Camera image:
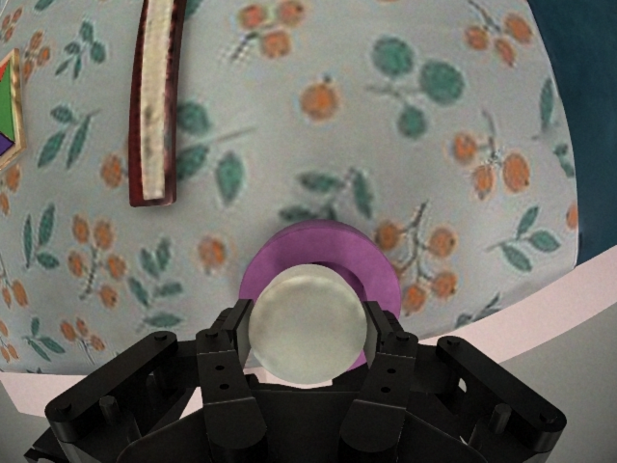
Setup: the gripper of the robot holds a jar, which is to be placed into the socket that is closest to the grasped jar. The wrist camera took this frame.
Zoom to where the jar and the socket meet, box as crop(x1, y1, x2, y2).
crop(170, 180, 400, 410)
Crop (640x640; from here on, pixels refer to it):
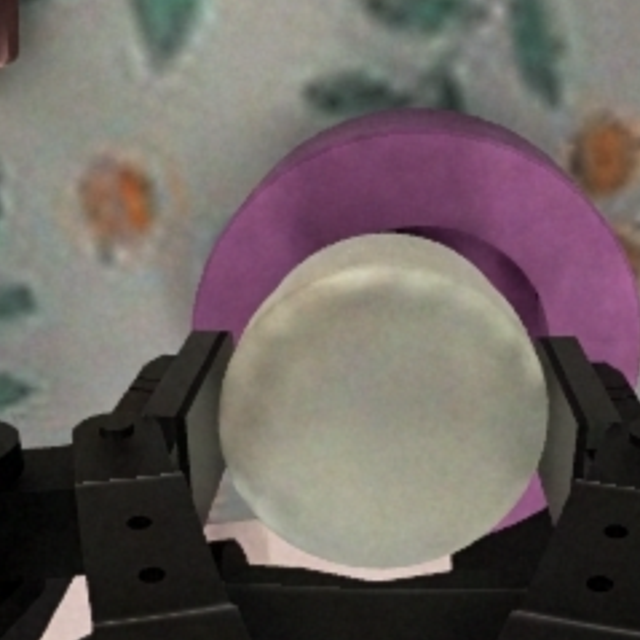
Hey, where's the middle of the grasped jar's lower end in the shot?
[383, 362]
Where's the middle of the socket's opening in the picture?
[417, 358]
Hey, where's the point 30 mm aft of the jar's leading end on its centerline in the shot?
[379, 434]
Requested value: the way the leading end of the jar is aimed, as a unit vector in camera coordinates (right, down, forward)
[0.02, -0.15, 0.99]
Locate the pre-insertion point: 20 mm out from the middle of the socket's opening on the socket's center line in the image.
[418, 399]
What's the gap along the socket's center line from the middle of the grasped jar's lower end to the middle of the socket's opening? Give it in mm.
21.0 mm
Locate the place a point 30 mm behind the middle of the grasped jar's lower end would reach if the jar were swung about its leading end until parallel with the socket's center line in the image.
[377, 438]
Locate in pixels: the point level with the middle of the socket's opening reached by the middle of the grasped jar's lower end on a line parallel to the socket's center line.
[385, 322]
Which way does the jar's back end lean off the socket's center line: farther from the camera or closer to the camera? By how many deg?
closer, 1°
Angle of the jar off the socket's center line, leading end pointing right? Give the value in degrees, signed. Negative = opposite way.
-1
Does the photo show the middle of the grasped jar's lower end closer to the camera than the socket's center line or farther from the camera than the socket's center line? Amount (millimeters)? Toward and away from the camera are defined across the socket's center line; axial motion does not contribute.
closer, 8.3 mm
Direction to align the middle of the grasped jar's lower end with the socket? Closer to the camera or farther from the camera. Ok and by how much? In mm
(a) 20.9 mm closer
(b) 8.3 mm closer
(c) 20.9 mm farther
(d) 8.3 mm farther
d
